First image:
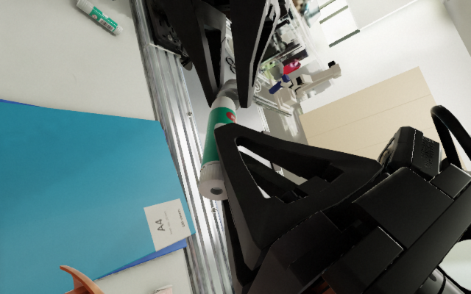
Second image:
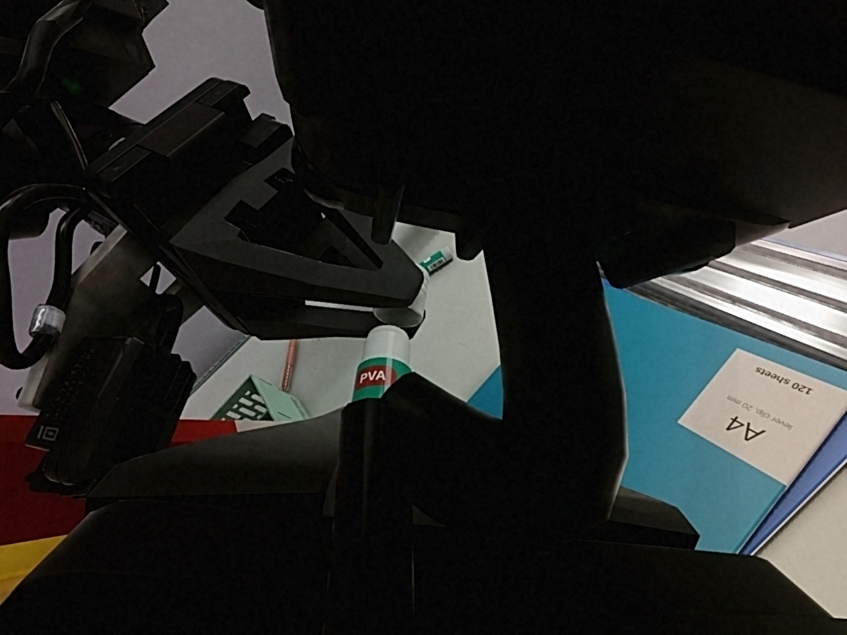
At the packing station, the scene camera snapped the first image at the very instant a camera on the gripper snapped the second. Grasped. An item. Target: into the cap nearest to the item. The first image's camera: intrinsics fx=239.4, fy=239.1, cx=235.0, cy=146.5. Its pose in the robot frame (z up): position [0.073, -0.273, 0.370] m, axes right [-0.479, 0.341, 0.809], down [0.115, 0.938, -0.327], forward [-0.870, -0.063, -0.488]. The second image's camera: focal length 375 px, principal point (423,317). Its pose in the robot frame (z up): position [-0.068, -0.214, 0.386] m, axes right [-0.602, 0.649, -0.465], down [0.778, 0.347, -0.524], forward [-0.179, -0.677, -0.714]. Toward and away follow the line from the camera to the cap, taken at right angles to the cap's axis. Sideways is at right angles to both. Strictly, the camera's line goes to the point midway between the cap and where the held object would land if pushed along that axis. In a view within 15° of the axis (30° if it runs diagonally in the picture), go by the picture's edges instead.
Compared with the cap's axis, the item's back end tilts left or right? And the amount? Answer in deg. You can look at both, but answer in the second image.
right, 5°

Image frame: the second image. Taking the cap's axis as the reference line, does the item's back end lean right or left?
right
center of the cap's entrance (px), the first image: (228,100)
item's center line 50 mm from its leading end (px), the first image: (219,154)
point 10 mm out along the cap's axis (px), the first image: (224,107)
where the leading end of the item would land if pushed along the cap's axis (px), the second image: (393,315)
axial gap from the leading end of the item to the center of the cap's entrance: 1.0 cm
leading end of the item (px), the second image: (388,337)
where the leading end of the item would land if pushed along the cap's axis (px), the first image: (227,98)
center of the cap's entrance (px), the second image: (397,315)
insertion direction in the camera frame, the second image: [0.14, -0.87, 0.48]

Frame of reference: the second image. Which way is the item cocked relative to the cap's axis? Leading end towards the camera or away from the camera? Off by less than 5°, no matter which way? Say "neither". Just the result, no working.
away

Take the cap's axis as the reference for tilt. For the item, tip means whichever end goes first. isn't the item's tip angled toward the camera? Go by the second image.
no
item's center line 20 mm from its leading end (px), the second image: (383,382)
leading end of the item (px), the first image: (223,105)

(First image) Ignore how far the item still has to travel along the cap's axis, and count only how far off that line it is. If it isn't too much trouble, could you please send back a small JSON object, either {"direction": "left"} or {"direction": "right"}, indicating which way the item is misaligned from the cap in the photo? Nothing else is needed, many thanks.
{"direction": "left"}
